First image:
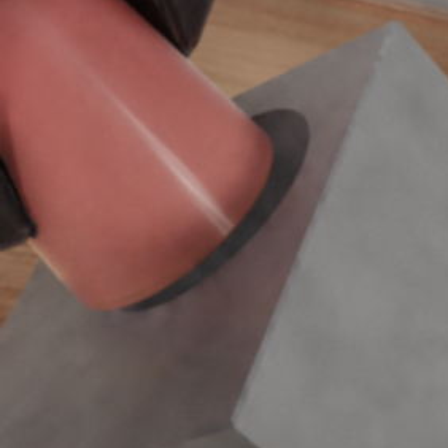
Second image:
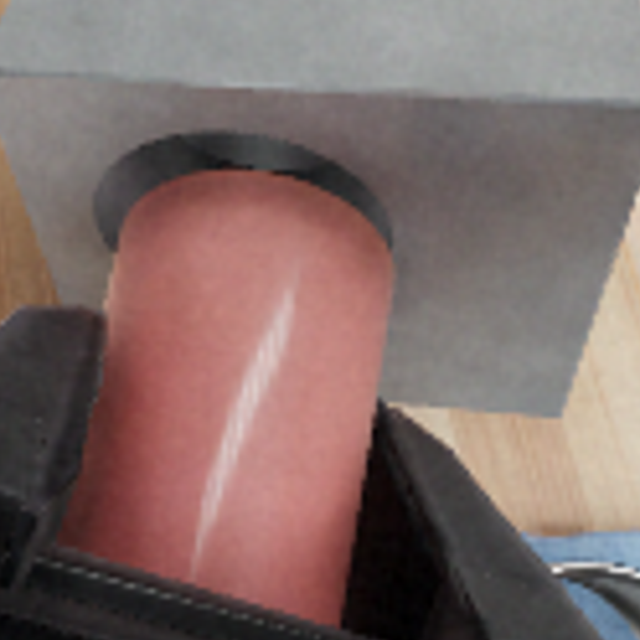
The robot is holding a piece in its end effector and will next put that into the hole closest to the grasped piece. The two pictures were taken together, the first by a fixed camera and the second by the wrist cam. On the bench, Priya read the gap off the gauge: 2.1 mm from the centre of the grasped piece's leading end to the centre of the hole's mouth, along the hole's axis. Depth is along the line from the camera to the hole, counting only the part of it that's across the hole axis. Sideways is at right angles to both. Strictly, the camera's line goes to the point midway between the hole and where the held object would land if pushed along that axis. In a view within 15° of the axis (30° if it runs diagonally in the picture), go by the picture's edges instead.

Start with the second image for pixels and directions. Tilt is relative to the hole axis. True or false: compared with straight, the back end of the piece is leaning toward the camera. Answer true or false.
true
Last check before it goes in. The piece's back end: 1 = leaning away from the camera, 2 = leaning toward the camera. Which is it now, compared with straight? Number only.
2
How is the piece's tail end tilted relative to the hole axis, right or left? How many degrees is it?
left, 1 degree
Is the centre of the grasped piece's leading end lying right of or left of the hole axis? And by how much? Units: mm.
right, 2.9 mm
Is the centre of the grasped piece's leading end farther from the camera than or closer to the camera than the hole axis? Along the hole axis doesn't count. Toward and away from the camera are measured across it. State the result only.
farther
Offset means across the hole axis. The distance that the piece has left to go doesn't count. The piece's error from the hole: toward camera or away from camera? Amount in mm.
Away from camera, 4.6 mm.
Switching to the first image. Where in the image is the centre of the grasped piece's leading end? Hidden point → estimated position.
(173, 216)
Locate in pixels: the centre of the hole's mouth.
(205, 206)
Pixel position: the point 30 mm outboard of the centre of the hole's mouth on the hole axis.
(79, 86)
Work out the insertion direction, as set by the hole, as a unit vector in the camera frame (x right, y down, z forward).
[0.57, 0.63, 0.52]
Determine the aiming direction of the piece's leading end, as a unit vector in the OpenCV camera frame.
[0.52, 0.66, 0.55]
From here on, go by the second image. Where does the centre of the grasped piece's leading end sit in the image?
(255, 265)
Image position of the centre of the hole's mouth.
(241, 233)
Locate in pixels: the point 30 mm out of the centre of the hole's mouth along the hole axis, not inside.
(207, 426)
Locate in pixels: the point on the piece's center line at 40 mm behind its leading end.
(204, 535)
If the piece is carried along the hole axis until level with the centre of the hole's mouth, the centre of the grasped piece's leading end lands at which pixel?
(257, 254)
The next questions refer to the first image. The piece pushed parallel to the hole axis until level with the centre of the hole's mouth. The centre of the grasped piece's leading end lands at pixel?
(181, 223)
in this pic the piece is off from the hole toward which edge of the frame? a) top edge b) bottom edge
b
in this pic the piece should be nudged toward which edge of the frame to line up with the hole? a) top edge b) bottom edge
a
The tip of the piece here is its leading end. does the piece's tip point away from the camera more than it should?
yes
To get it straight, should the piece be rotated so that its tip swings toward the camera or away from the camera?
Toward the camera
